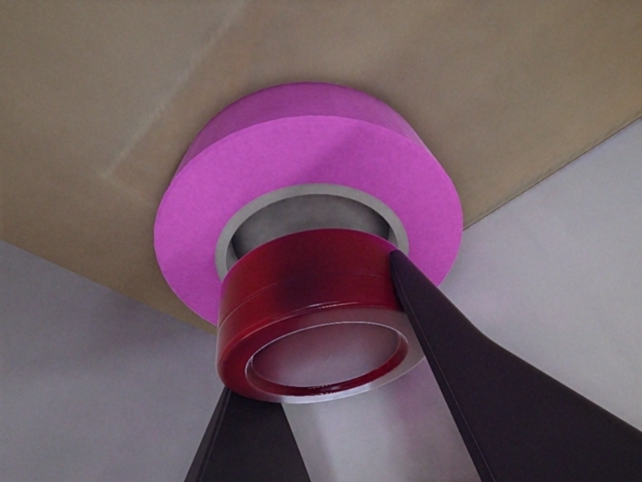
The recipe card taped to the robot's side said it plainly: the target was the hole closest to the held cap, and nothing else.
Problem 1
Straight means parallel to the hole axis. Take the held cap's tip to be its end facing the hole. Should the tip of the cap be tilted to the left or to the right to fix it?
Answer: The tip should be tilted to the right.
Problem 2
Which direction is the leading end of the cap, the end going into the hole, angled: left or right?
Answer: left
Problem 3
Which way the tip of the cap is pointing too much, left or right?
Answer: It points too much to the left.
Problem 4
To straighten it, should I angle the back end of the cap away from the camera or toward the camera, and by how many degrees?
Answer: Toward the camera, 5 degrees
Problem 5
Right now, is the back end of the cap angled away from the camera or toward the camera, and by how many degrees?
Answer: Away from the camera, 5 degrees
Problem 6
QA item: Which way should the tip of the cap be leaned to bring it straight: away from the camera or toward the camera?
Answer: The tip should be leaned 5° away from the camera.
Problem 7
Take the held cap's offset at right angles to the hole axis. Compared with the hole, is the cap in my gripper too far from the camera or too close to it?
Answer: It's too close to the camera.
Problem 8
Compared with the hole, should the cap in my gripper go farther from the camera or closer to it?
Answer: It should go farther from the camera.
